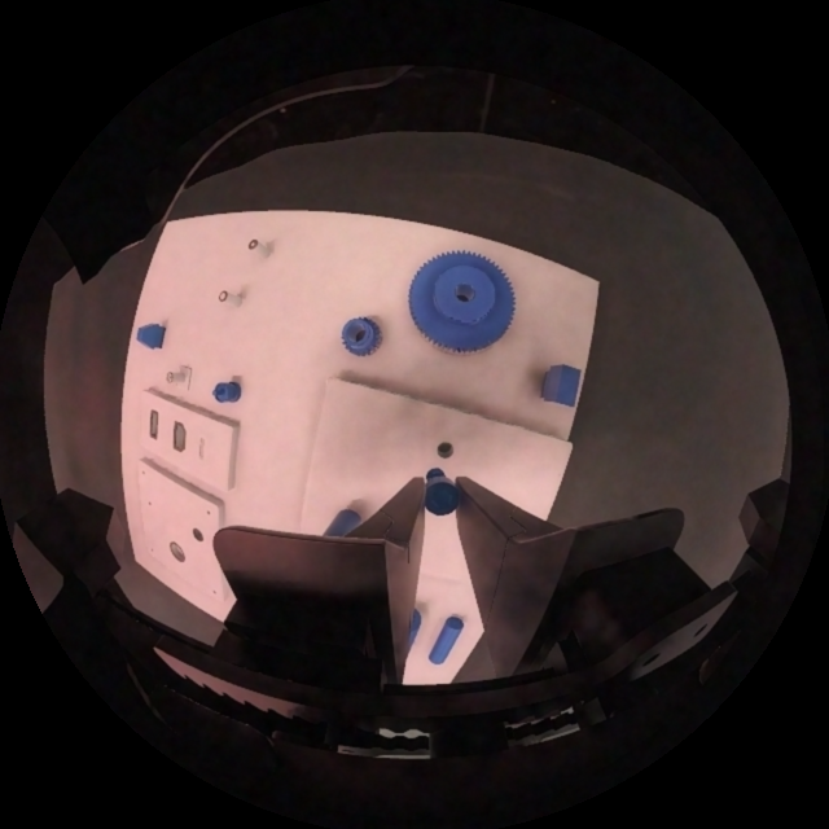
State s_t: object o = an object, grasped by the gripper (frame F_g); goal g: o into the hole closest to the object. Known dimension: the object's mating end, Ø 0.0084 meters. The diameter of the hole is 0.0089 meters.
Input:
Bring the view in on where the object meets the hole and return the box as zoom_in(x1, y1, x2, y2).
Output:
zoom_in(380, 390, 510, 520)
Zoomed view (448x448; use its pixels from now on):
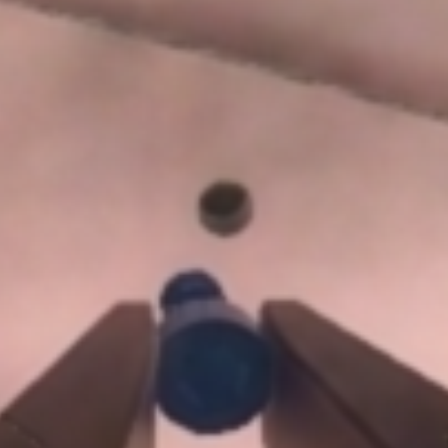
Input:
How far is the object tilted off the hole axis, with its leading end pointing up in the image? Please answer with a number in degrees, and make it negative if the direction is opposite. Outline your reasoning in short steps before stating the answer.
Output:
Leading end at (191, 299)
20 mm back along its center line: (206, 353)
If it were straight, that would be at (194, 354)
The difference has a component of 1.5 px up in the image
At about 8.58 px/mm, that's 1.5 / 8.58 = 0.2 mm
Its tail end leans asin(0.2 / 20) = 1° that way, so its leading end points down in the image
Final answer: -1
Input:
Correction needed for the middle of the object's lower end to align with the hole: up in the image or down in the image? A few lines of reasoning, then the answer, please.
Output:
Leading end at (191, 299), hole at (225, 209)
Gap along the axis ≈ 34.2 mm
Pushed straight in, it lands at (187, 235)
Its miss has a component of 26.6 px down in the image
Scale that way ≈ 6.08 px/mm
Offset = 26.6 / 6.08 = 4.4 mm
Final answer: up
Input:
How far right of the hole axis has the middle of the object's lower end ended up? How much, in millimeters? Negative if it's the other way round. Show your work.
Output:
Leading end at (191, 299), hole at (225, 209)
Gap along the axis ≈ 34.2 mm
Pushed straight in, it lands at (187, 235)
Its miss has a component of 37.9 px left
Scale that way ≈ 6.19 px/mm
Offset = 37.9 / 6.19 = 6.1 mm
Final answer: -6.1
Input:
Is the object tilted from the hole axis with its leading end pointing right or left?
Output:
left
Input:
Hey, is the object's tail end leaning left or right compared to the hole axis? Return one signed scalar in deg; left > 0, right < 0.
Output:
-4
